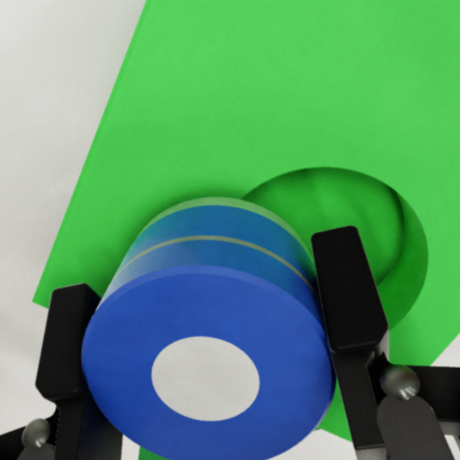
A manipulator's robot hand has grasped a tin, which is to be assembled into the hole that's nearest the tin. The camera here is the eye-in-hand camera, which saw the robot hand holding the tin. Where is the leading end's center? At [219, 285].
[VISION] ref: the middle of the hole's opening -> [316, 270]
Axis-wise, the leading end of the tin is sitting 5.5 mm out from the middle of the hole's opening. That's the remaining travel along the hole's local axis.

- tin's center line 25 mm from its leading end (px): [206, 371]
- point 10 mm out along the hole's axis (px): [322, 296]
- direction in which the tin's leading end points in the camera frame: [0.11, -0.42, 0.90]
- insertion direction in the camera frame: [0.09, -0.41, 0.91]
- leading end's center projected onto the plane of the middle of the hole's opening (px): [220, 271]
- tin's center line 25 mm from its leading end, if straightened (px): [209, 369]
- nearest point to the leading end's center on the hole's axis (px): [319, 283]

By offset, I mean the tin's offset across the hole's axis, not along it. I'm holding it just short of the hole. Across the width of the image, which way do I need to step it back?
To the right.

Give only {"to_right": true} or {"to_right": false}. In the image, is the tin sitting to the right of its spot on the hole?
{"to_right": false}

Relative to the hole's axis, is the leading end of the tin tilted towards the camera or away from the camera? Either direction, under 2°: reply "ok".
ok

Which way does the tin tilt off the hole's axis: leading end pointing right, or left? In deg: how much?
right, 1°
